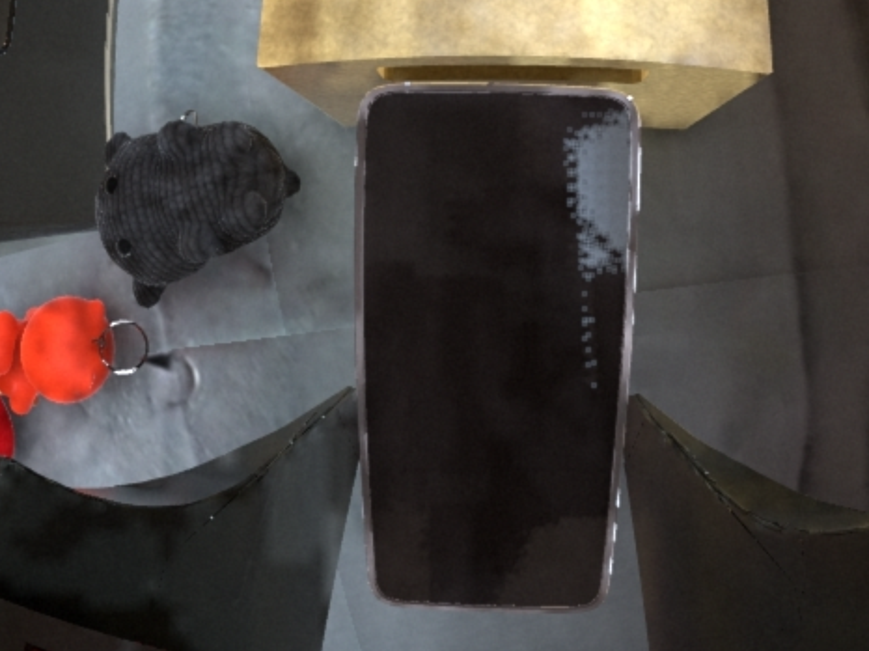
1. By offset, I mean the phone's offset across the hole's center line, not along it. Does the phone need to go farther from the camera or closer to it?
Farther from the camera, by 13.8 mm.

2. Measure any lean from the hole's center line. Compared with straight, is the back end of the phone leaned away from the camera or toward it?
Away from the camera

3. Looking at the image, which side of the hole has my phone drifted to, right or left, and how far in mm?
Left, 3.3 mm
